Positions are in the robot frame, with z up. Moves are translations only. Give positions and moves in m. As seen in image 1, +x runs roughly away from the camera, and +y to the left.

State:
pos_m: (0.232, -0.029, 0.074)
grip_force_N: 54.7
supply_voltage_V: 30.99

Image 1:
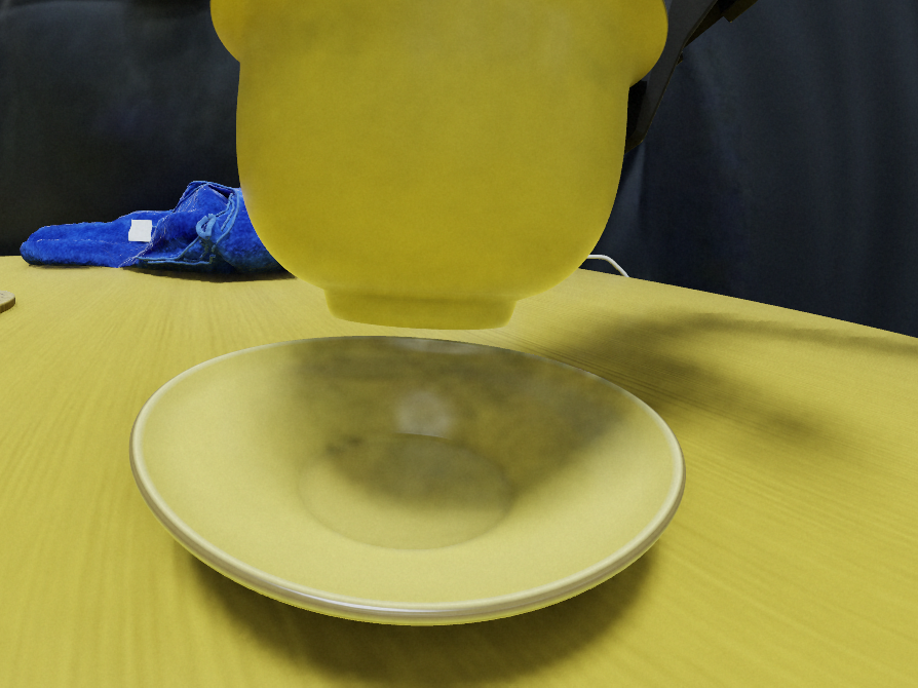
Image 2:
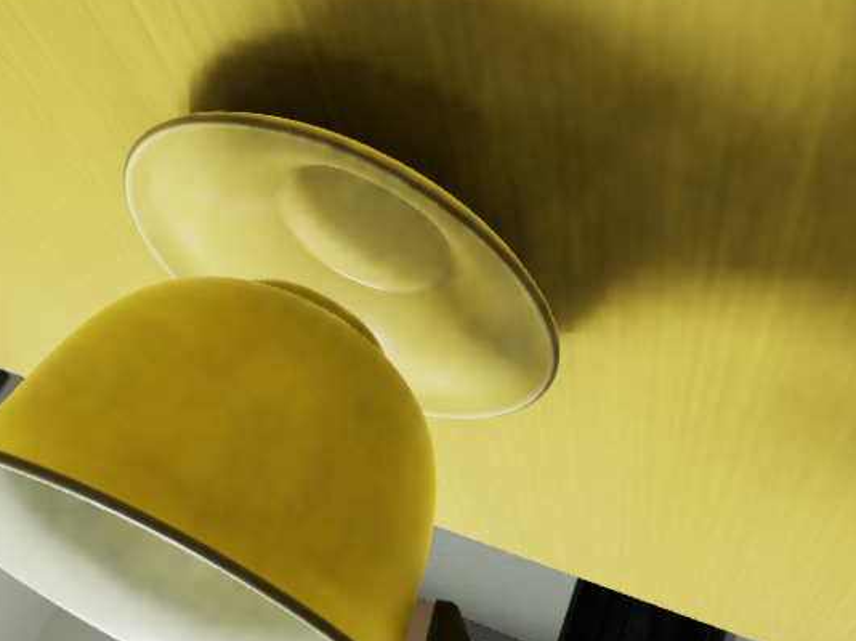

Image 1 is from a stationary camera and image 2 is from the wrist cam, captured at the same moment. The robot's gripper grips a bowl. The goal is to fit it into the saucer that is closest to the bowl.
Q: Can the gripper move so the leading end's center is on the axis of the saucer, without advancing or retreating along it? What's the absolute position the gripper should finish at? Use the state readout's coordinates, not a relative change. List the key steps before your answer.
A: Now at (0.232, -0.029, 0.074)
Move by (-0.007, 0.001, 0.000)
x: 0.232 - 0.007 = 0.225
y: -0.029 + 0.001 = -0.028
z: 0.074 + 0.000 = 0.074
=> (0.225, -0.028, 0.074)
